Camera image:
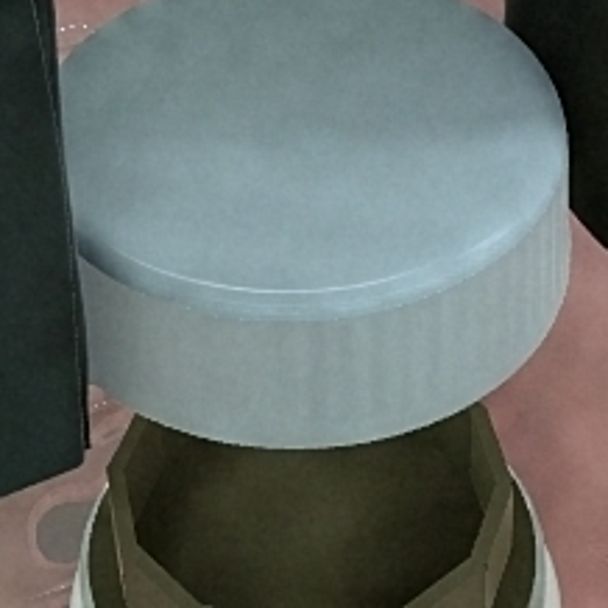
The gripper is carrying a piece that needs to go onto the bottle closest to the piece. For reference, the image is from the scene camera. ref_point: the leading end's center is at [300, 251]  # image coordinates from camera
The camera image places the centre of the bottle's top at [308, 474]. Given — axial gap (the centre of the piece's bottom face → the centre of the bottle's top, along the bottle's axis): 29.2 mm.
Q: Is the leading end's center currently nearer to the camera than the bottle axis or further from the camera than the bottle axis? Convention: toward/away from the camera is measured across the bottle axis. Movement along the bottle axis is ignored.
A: nearer
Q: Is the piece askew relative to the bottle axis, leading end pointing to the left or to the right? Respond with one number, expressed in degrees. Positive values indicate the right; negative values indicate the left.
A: 0
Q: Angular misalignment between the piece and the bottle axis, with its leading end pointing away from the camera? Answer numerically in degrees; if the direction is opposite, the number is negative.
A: 0
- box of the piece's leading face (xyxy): [36, 84, 568, 452]
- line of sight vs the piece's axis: 47 degrees
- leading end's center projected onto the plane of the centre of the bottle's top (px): [314, 522]
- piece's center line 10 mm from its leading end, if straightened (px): [295, 145]
